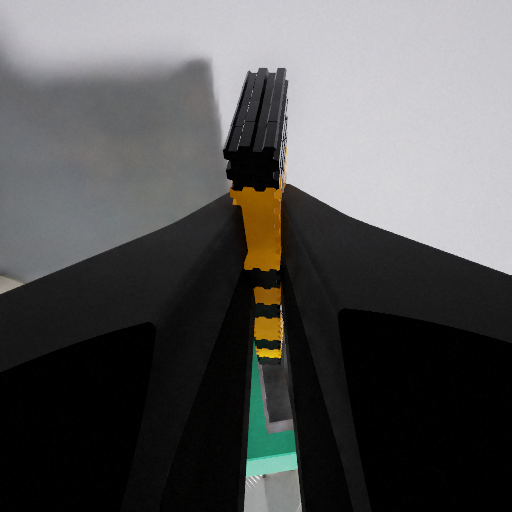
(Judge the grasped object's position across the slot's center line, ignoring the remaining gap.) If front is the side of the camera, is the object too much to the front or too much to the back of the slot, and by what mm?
Too much to the back, 13 mm.

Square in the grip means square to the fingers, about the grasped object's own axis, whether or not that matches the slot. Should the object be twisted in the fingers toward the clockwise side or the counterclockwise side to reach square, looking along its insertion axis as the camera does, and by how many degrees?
the counterclockwise side, 5.9 degrees

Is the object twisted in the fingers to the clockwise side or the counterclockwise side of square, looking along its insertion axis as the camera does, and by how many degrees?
the clockwise side, 5.9 degrees

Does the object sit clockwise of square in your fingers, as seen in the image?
Yes

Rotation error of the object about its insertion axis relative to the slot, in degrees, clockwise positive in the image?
+13.7
